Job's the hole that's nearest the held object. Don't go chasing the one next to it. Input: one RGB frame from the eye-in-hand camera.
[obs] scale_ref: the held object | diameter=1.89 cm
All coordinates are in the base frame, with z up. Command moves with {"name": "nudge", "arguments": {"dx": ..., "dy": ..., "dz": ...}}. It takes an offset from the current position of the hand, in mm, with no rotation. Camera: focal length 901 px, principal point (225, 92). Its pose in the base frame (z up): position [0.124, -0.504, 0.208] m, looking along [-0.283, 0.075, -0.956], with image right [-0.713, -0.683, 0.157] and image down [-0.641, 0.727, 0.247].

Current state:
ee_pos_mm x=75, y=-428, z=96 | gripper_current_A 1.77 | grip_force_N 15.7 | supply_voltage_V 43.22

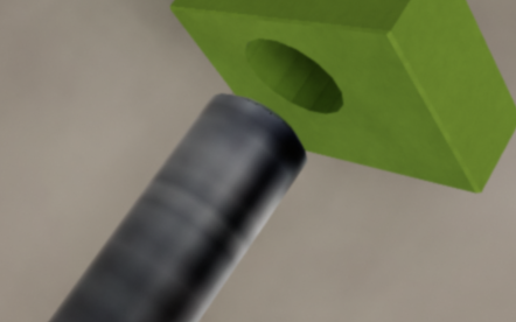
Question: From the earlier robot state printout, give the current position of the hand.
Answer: x=75, y=-428, z=96

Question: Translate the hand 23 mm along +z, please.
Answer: {"name": "nudge", "arguments": {"dx": 0, "dy": 0, "dz": 23}}
